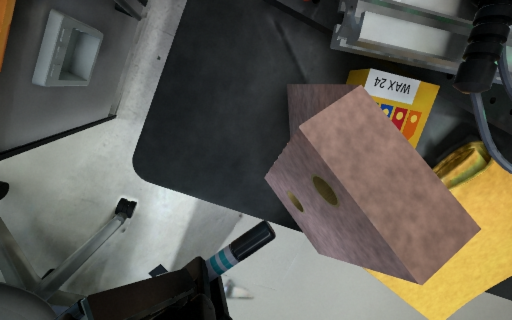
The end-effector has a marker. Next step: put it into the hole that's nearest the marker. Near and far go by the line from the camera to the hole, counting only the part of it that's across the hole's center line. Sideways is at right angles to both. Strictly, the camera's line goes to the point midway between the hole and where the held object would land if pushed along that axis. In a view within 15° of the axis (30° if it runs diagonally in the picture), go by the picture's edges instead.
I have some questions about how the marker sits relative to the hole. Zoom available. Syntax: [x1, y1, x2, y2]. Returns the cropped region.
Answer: [200, 140, 360, 300]
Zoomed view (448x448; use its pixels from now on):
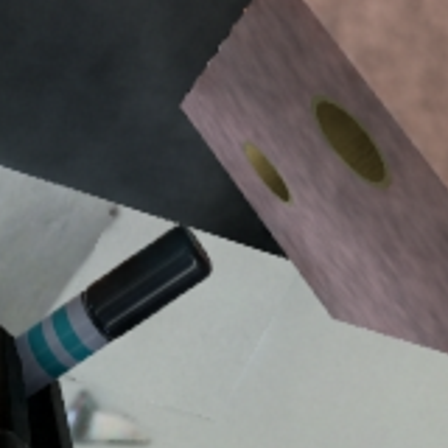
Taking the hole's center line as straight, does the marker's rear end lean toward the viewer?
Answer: No
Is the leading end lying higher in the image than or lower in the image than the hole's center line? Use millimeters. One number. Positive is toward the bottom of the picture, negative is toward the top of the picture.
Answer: 3.6
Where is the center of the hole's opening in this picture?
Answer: (267, 173)
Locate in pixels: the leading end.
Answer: (198, 246)
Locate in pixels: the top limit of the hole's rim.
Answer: (246, 146)
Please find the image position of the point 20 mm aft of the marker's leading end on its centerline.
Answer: (121, 299)
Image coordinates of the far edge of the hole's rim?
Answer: (261, 178)
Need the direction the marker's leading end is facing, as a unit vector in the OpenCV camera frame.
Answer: [0.82, -0.58, -0.06]
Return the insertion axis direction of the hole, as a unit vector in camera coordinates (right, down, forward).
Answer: [0.81, -0.54, 0.21]
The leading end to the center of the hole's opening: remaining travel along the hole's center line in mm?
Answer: 22.0 mm
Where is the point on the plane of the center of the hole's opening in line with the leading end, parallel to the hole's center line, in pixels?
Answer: (280, 184)
